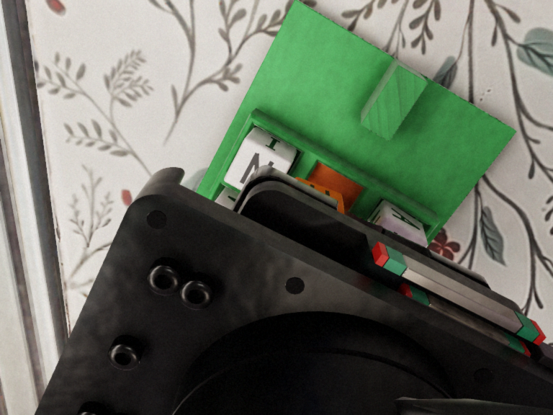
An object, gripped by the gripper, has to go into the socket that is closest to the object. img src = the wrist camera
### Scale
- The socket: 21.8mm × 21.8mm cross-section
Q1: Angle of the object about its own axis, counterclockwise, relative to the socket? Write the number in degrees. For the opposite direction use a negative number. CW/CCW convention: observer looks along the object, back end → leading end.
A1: +6.7

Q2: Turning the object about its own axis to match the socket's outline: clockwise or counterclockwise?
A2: clockwise

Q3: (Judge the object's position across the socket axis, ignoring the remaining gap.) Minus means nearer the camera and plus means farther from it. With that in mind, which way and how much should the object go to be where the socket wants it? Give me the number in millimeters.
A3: -1.7 mm

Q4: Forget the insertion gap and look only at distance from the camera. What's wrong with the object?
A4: Too far from the camera.

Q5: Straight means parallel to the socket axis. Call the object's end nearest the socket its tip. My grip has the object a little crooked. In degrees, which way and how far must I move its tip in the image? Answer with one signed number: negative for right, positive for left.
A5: -6.4°

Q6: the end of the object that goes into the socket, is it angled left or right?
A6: left
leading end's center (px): [309, 205]
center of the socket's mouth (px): [327, 198]
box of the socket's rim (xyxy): [288, 160, 368, 234]
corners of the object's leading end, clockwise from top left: [295, 175], [343, 193], [322, 234], [276, 217]
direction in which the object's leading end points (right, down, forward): [0.05, -0.44, 0.90]
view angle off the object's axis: 25.6°
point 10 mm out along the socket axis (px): [326, 207]
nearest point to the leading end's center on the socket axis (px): [326, 205]
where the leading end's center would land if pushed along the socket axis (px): [311, 198]
